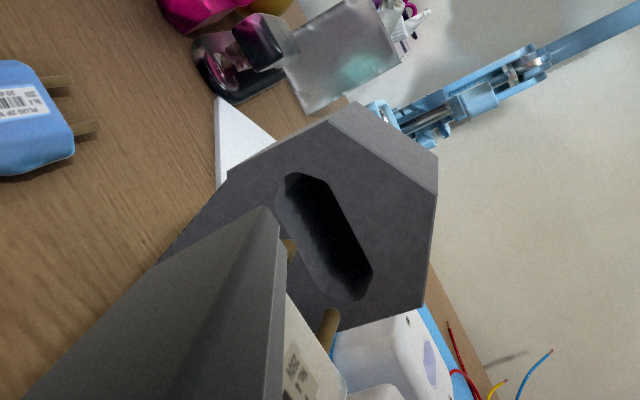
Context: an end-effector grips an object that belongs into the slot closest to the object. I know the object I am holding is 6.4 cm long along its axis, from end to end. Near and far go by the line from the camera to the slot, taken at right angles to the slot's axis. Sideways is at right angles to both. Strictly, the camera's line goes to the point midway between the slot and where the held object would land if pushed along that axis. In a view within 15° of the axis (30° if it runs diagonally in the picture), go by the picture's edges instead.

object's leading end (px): (312, 278)
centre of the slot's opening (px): (323, 239)
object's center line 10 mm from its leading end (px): (299, 306)
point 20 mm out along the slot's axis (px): (301, 277)
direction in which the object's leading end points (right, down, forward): [0.25, -0.42, 0.87]
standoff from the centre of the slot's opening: 18.5 mm
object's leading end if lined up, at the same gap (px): (303, 273)
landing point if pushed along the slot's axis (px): (331, 243)

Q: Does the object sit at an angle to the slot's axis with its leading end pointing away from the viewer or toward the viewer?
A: toward

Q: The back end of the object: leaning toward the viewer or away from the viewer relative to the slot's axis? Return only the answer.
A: away

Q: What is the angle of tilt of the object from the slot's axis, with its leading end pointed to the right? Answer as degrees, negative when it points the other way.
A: -3

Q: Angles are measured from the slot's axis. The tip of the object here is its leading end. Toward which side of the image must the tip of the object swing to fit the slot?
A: Right
